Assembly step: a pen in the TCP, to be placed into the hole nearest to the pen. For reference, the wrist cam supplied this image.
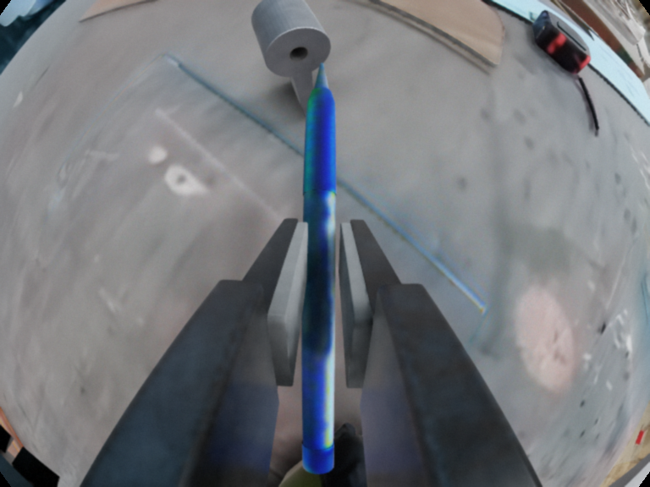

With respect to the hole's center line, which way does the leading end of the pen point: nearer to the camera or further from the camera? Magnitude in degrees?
Further, 5.4 deg
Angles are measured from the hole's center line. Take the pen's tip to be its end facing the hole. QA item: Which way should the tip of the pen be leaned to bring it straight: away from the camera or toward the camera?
The tip should be leaned 5.4° toward the camera.
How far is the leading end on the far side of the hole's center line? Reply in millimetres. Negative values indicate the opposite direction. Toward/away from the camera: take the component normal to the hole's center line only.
+3.9
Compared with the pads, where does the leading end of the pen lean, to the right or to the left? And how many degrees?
Left, 0.7 deg
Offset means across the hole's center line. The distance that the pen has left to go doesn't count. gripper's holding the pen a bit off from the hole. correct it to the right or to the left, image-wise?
to the left
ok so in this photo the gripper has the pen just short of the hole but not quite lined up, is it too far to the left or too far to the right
too far to the right
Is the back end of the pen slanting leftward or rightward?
It slants leftward.
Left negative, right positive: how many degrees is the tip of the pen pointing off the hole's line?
18.4°
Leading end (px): [321, 63]
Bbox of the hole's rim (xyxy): [289, 47, 307, 60]
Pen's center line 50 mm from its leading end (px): [320, 161]
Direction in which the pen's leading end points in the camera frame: [0.01, -0.99, 0.15]
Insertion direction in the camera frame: [-0.32, -0.94, 0.14]
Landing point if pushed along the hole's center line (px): [315, 53]
